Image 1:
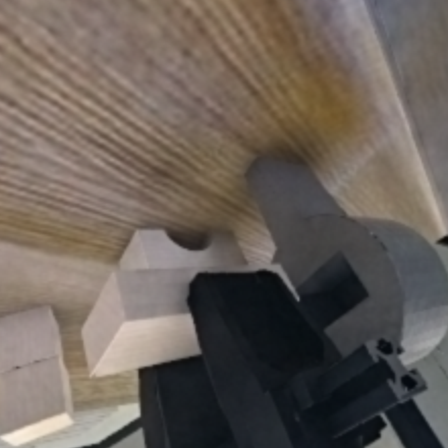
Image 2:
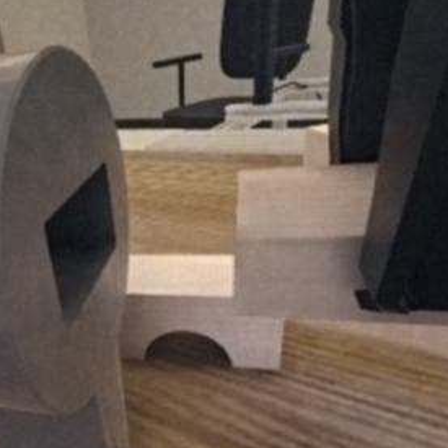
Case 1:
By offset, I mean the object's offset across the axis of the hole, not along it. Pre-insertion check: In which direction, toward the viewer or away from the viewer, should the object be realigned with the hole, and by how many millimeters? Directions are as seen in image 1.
Toward the viewer, 5.0 mm
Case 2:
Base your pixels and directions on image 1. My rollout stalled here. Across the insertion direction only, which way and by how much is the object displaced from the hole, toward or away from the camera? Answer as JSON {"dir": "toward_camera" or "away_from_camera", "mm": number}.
{"dir": "away_from_camera", "mm": 5.0}
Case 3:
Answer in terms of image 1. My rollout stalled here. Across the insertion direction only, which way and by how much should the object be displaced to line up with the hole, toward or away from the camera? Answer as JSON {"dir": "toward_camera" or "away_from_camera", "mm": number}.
{"dir": "toward_camera", "mm": 5.0}
